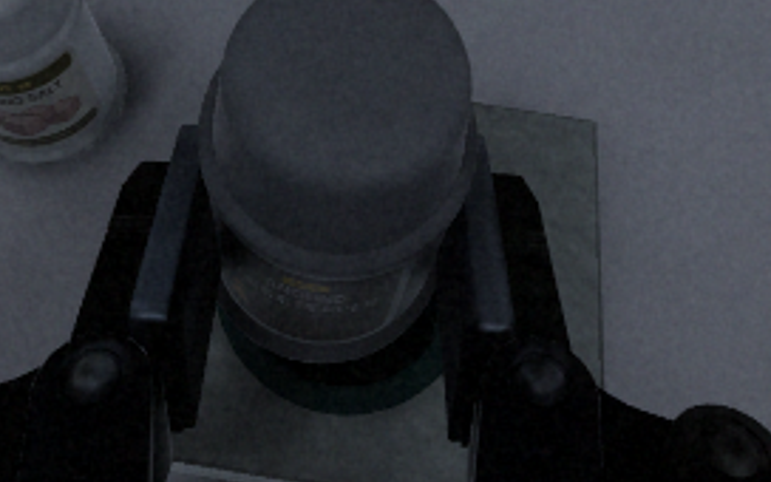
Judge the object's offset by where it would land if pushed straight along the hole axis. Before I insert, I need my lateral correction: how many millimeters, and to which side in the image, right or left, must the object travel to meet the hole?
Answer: 6.4 mm, right

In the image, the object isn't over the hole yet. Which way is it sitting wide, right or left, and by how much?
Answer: Left, 6.4 mm

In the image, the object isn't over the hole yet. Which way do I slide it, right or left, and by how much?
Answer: Right, 6.4 mm

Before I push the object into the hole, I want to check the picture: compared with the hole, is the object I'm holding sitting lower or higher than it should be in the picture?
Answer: lower

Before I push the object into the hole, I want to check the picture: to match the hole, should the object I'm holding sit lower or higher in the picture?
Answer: higher
